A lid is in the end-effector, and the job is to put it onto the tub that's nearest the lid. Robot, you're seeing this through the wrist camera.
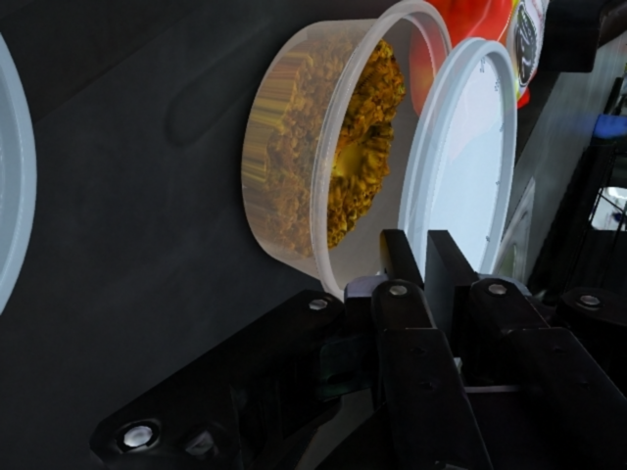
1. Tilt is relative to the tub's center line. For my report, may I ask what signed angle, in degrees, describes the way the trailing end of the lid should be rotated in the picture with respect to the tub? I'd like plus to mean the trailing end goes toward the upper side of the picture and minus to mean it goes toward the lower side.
-5°
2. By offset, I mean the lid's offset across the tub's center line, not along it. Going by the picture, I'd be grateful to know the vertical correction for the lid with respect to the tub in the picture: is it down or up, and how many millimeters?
Up, 7.6 mm
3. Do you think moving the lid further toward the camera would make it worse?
No
